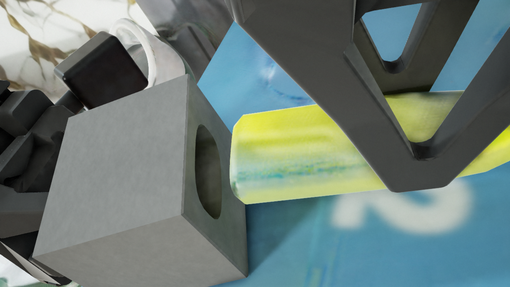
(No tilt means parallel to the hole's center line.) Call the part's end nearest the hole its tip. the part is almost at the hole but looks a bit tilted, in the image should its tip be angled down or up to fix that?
its tip should be angled down.
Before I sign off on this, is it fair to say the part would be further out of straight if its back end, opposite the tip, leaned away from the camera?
Yes
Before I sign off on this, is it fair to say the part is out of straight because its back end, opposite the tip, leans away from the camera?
Yes
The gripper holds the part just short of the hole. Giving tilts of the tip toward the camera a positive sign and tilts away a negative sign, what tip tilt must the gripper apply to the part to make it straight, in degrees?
-4°
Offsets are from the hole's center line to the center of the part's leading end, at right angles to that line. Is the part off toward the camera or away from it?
toward
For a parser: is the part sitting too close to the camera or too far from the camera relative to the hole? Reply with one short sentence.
It is too close to the camera.
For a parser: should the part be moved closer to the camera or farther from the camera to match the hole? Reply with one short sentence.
It should be moved farther from the camera.
